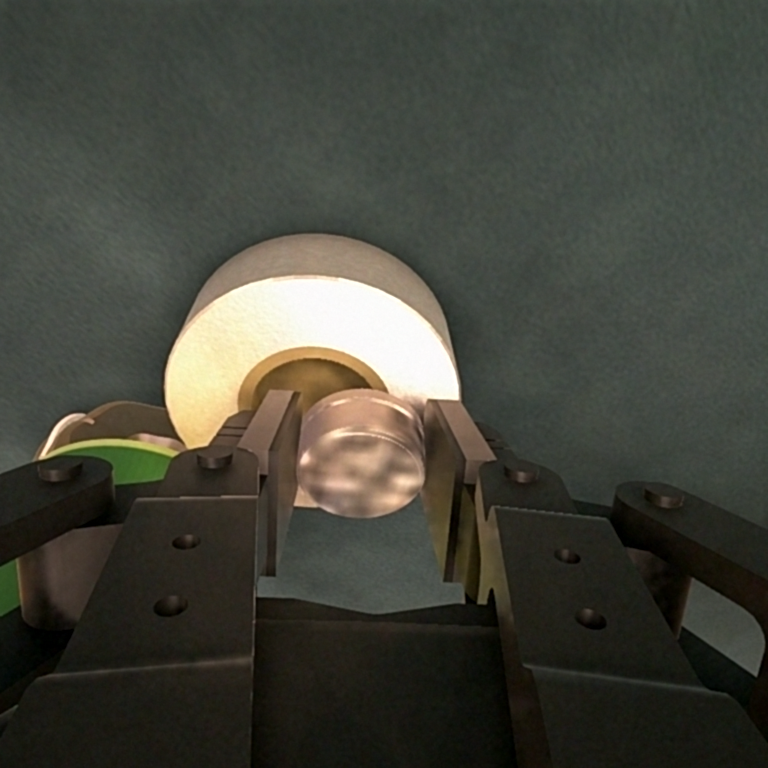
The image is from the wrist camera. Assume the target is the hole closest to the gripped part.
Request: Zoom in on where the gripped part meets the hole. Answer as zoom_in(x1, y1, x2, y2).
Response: zoom_in(150, 260, 530, 640)
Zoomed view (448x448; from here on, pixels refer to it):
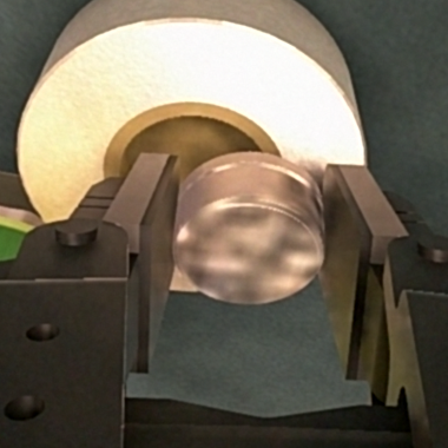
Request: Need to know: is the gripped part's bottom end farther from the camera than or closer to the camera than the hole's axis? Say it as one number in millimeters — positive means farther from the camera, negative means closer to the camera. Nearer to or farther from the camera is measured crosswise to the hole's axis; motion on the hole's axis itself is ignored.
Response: 3.0
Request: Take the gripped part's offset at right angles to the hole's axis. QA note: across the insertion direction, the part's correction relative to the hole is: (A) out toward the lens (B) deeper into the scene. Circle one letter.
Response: A
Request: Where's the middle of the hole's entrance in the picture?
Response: x=194, y=177
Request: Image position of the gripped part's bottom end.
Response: x=249, y=209
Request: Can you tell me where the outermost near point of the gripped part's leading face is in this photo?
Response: x=254, y=151
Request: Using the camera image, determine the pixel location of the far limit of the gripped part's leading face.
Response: x=245, y=260
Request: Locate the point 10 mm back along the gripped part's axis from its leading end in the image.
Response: x=249, y=247
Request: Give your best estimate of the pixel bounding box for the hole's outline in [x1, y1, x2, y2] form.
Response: [119, 115, 269, 231]
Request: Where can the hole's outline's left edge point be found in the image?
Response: x=119, y=173
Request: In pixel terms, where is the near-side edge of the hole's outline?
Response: x=195, y=115
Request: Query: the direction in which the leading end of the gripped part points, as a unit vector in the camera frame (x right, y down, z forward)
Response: [-0.02, -0.60, 0.80]
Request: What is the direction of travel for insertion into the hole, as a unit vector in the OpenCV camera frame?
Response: [-0.03, -0.60, 0.80]
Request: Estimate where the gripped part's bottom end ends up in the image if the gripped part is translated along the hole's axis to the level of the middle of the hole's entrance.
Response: x=249, y=191
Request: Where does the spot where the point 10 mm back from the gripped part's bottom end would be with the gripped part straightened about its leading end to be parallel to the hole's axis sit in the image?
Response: x=249, y=246
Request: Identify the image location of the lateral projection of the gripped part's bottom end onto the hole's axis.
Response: x=192, y=195
